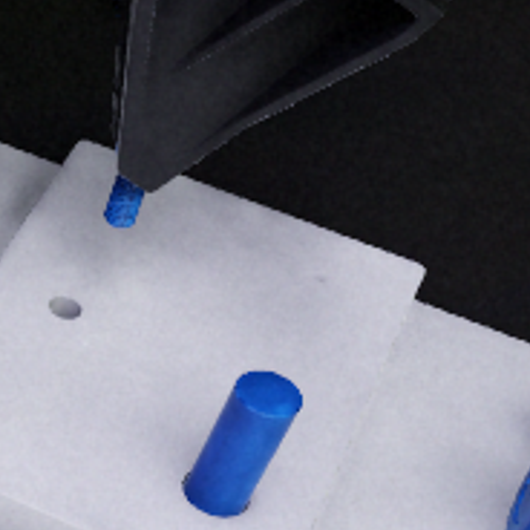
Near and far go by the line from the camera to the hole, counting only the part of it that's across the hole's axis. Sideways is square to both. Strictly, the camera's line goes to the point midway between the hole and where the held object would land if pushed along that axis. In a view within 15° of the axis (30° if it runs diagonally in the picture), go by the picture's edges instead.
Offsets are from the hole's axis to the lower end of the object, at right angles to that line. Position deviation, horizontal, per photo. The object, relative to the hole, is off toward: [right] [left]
Right
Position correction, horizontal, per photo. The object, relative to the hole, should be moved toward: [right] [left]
Left
